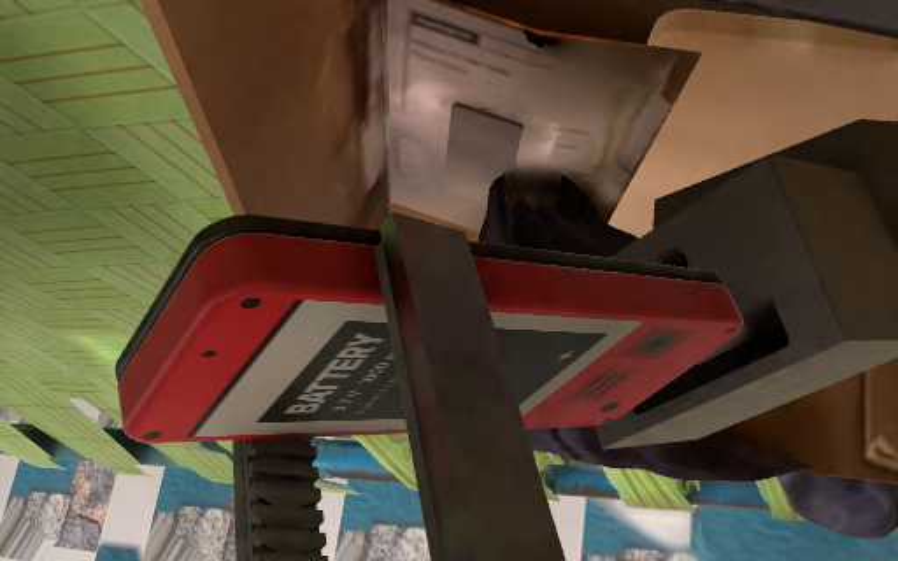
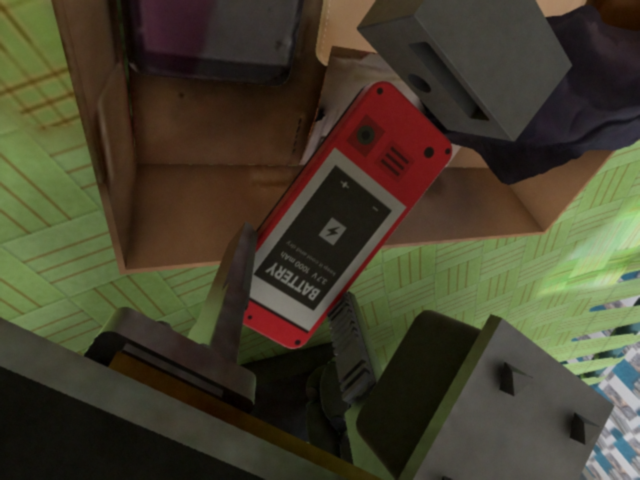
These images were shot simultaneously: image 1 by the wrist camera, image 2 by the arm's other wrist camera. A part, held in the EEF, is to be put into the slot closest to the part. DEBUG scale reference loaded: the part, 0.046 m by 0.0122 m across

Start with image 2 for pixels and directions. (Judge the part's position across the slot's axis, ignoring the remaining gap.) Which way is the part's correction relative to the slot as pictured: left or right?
Right
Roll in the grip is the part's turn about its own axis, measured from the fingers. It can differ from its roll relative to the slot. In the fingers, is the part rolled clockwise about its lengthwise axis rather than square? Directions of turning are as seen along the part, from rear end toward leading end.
Yes
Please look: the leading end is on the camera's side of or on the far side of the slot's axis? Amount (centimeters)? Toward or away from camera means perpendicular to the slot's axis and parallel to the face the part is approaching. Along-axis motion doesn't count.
0.44 cm to the camera's side
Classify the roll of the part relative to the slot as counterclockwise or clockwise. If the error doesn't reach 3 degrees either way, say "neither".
Counterclockwise
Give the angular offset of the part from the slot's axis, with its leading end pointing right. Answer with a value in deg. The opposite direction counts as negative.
1
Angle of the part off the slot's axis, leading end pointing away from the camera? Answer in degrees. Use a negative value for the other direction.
-1
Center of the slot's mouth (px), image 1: [697, 357]
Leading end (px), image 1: [666, 354]
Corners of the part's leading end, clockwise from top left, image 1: [596, 375], [722, 278], [749, 329], [616, 422]
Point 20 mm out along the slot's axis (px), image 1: [641, 358]
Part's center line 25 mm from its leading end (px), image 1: [585, 351]
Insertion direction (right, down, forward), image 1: [0.79, 0.04, 0.61]
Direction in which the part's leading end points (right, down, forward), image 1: [0.79, 0.07, 0.61]
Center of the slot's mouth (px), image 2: [450, 84]
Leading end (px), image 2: [416, 112]
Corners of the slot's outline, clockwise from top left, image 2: [407, 44], [426, 41], [490, 121], [469, 118]
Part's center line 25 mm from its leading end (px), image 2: [377, 162]
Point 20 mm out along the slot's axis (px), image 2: [420, 124]
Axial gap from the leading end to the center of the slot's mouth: 1.87 cm
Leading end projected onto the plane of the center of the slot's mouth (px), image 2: [444, 74]
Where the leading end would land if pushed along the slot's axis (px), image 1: [719, 353]
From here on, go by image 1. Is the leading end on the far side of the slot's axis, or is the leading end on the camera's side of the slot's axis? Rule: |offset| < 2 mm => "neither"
Camera's side
